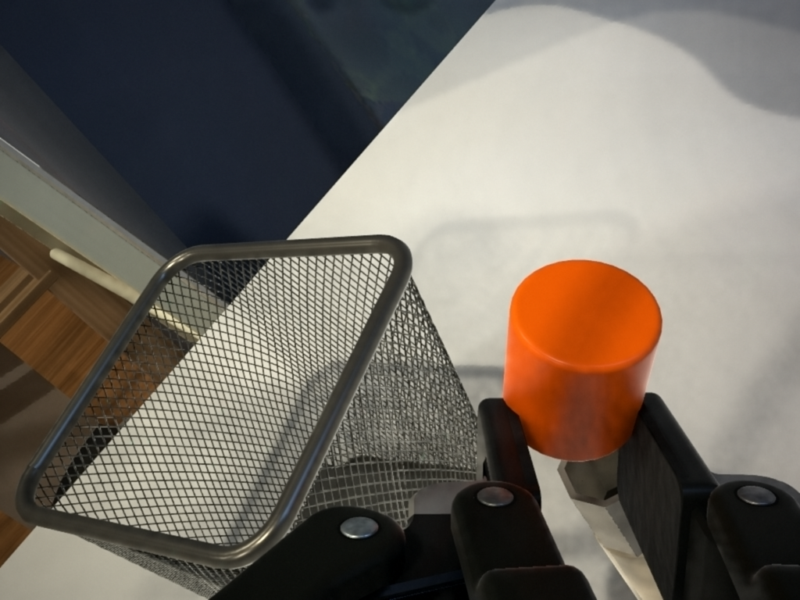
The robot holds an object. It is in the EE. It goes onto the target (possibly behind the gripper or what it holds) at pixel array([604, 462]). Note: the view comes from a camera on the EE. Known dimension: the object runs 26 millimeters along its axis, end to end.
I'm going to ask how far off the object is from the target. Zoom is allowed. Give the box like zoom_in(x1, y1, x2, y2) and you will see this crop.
zoom_in(470, 270, 800, 600)
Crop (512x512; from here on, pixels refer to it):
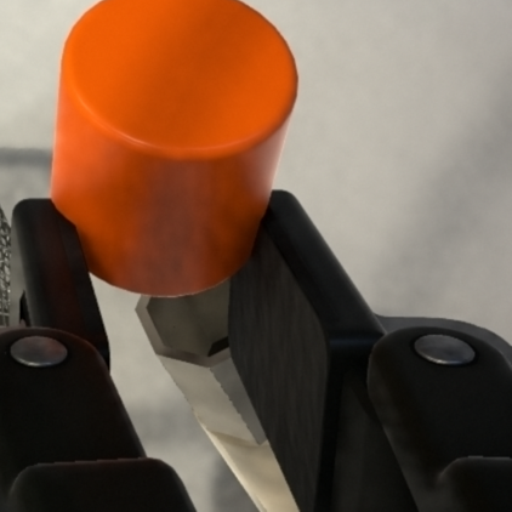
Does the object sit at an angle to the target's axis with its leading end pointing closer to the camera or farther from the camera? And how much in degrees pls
Farther, 10°
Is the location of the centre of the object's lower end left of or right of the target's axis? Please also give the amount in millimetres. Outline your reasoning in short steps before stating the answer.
Leading end at (153, 211), target at (208, 298)
Gap along the axis ≈ 20.1 mm
Pushed straight on, it lands at (207, 299)
Its miss has a component of 0.7 px left
Scale that way ≈ 7.96 px/mm
Offset = 0.7 / 7.96 = 0.1 mm
Answer: Left, 0.1 mm
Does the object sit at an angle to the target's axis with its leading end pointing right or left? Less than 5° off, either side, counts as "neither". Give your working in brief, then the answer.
Leading end at (153, 211)
20 mm back along its center line: (172, 102)
If it were straight, that would be at (90, 110)
The difference has a component of 73.9 px right
At about 9.35 px/mm, that's 73.9 / 9.35 = 7.9 mm
Its top leans asin(7.9 / 20) = 23° that way, so its leading end points left
Answer: Left
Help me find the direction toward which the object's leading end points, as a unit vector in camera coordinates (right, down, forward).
[0.03, 0.67, 0.74]
